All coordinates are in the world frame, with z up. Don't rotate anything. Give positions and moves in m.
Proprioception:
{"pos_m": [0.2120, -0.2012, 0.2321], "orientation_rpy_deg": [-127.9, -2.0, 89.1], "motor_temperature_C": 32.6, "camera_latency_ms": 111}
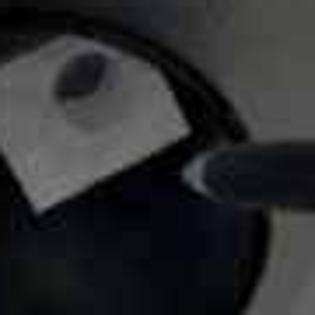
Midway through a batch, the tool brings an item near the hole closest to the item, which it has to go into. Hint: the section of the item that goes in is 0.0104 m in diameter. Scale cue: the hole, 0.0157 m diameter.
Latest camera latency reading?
111 ms
